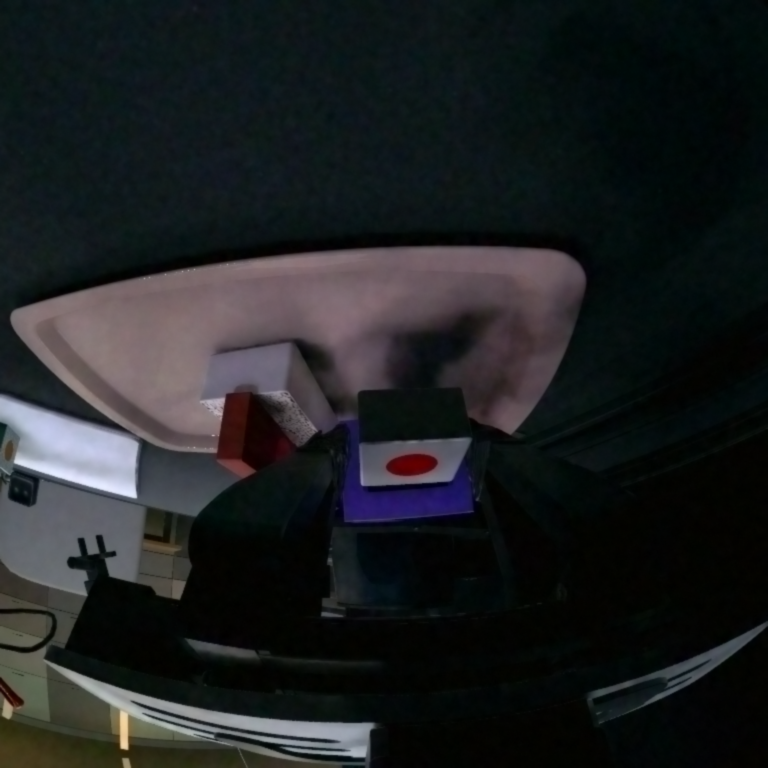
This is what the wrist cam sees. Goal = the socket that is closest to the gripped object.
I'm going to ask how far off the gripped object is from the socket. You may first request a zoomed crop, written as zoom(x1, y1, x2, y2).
zoom(330, 350, 490, 510)
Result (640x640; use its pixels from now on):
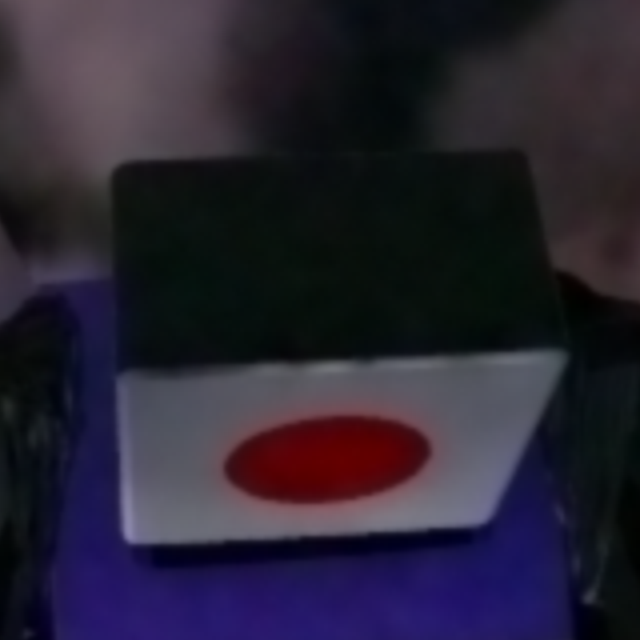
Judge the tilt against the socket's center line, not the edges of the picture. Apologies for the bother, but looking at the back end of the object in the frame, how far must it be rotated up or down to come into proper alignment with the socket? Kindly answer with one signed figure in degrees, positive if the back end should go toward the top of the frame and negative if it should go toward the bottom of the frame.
-21°
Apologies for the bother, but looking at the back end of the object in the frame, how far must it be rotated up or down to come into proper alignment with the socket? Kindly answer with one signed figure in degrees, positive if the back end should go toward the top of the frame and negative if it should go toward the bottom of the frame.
-21°
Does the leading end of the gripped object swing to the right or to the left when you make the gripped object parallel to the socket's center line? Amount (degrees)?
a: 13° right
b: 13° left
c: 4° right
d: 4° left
c
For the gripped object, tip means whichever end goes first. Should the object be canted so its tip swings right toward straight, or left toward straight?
Right
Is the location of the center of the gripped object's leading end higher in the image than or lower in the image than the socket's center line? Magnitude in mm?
0 mm
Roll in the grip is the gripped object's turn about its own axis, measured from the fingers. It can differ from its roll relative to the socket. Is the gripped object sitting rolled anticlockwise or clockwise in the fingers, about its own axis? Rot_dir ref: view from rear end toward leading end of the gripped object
anticlockwise
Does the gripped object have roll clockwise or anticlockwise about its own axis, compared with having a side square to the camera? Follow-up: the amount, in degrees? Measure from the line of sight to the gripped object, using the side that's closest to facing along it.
anticlockwise, 12°
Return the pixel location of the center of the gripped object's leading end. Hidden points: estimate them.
(301, 449)
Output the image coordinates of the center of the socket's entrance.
(305, 457)
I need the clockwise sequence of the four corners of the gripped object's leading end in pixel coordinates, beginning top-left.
(117, 370), (465, 354), (492, 527), (123, 548)
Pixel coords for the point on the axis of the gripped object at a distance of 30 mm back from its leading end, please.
(322, 295)
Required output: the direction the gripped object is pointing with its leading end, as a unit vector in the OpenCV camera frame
[-0.01, 0.61, 0.79]
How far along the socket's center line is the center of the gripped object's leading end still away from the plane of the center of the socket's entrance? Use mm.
Hard to tell when looking along the axis: about 0 to 9 mm. A look from the side would settle it.
